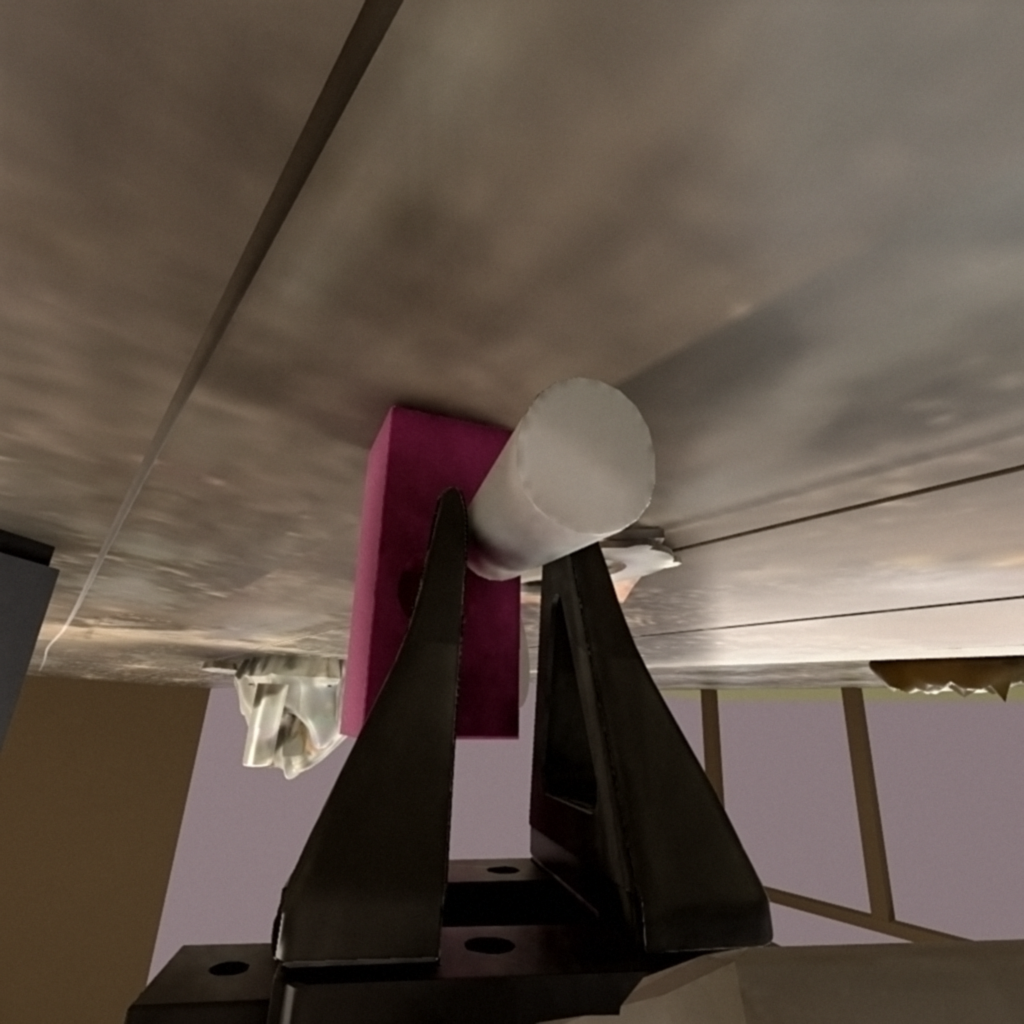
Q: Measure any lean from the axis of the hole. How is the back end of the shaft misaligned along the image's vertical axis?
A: Tilted down
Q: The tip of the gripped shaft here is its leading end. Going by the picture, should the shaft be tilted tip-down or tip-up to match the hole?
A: tip-down
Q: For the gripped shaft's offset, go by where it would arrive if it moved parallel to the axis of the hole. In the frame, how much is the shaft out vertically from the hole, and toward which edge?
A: 9 mm, toward the top edge
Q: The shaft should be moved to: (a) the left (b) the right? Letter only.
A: a
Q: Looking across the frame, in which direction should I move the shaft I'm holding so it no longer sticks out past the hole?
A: To the left.
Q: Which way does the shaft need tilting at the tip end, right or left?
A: Left
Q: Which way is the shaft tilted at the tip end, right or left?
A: Right
